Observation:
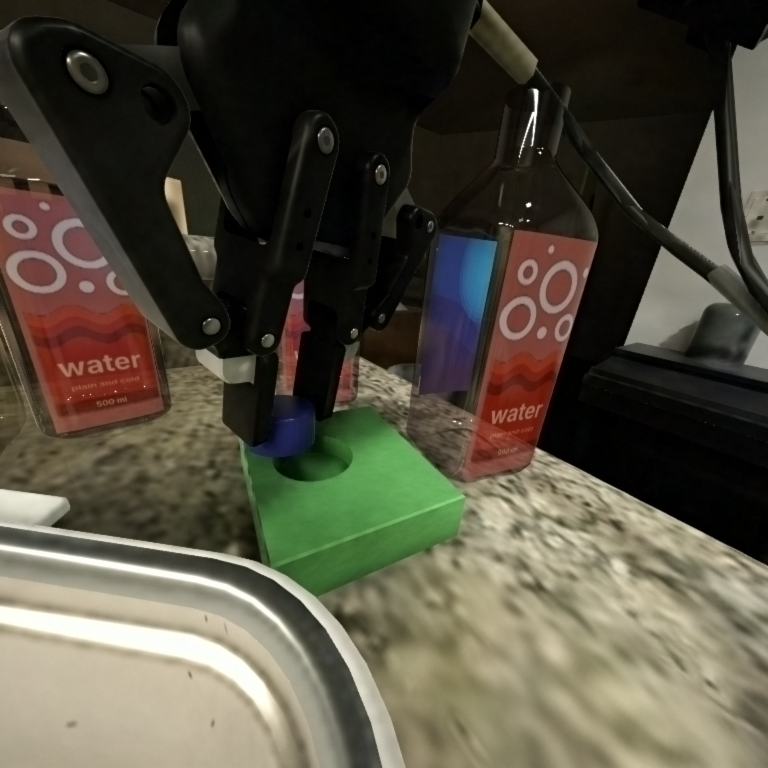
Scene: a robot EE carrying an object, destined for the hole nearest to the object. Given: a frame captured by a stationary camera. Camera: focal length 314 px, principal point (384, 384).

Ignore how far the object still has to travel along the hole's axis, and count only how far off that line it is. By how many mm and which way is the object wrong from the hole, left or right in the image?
14 mm left
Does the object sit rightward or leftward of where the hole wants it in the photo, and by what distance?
Leftward, 14 mm
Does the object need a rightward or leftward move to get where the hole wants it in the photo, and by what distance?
Rightward, 14 mm
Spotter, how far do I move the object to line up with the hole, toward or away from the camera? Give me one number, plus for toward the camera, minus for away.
+10 mm
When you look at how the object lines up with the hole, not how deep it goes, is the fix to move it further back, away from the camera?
No
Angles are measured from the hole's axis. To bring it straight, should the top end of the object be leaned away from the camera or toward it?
Lean it 3 degrees toward the camera.
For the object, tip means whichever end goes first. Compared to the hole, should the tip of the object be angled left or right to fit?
Right.
